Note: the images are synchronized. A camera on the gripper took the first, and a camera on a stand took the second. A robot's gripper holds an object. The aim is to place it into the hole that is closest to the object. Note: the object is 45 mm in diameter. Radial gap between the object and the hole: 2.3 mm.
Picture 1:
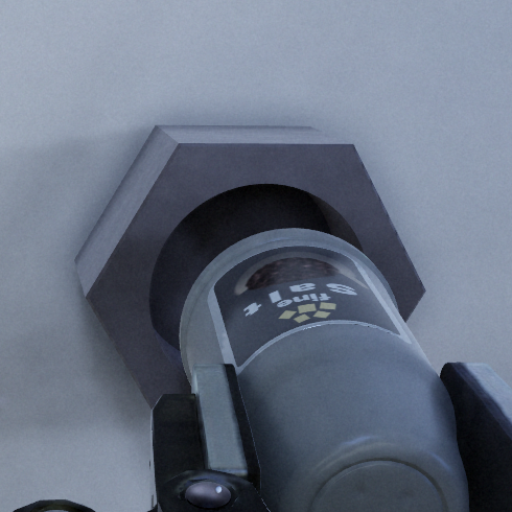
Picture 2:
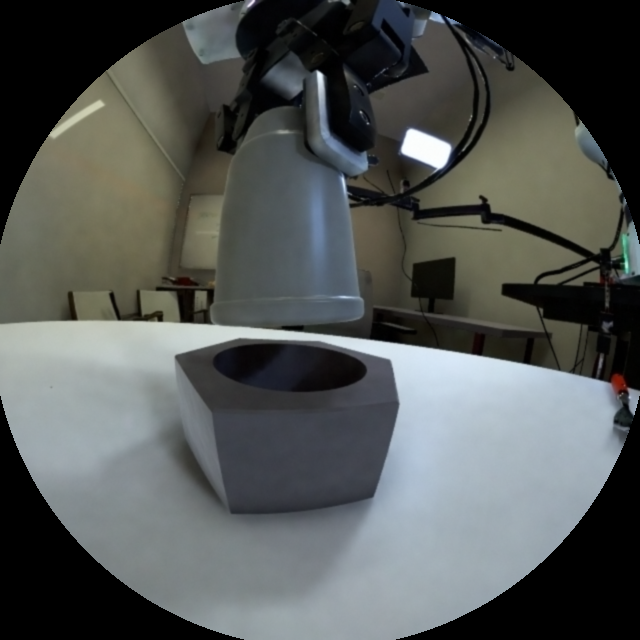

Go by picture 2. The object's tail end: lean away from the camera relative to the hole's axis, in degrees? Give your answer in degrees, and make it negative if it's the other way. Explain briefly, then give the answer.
If it were straight, the object would be seen about 84° from end-on
It's seen about 87° from end-on
Its tail end leans 87 - 84 = 3° farther from the camera, so its leading end points closer to the camera
So: 3

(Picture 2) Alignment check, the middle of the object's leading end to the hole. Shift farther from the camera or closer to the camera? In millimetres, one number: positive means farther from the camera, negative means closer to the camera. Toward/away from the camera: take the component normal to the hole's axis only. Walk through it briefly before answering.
Picture 2: leading end at [287, 320], hole at [290, 360]
Picture 1: leading end at [286, 330], hole at [260, 294]
Let g be the gap along the axis, d the offset away from picture 2's camera, and s the offset to the right in picture 2
s ≈ -1.5 mm
In picture 2 it looks 11.9 mm out along the axis: 0.96 g + 0.28 d = 11.9
In picture 1 it looks 9.0 mm out along the axis: 0.38 g - 0.91 d - 0.15 s = 9.0
Solving: g = 13.6 mm, d = -4.0 mm
So: 4.0

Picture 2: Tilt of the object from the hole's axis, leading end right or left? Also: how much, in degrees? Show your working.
Leading end at [287, 320]
50 mm back along its center line: [285, 170]
If it were straight, that would be at [302, 167]
The difference has a component of 16.8 px left
At about 3.02 px/mm, that's 16.8 / 3.02 = 5.6 mm
Its tail end leans asin(5.6 / 50) = 6° that way, so its leading end points right
So: 6° right

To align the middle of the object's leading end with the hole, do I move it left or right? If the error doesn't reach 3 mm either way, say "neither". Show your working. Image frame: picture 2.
Leading end at [287, 320], hole at [290, 360]
Gap along the axis ≈ 13.5 mm
Pushed straight in, it lands at [285, 363]
Its miss has a component of 4.8 px left
Scale that way ≈ 3.15 px/mm
Offset = 4.8 / 3.15 = 1.5 mm
So: neither
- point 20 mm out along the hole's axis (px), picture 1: [286, 323]
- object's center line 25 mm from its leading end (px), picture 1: [310, 381]
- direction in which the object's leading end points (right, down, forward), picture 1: [-0.04, -0.23, 0.97]
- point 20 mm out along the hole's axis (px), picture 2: [294, 298]
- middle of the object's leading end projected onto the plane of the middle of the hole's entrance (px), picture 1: [269, 310]

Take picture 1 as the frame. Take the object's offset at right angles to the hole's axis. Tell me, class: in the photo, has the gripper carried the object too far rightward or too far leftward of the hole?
It has carried it too far rightward.

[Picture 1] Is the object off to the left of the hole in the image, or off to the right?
It's off to the right.
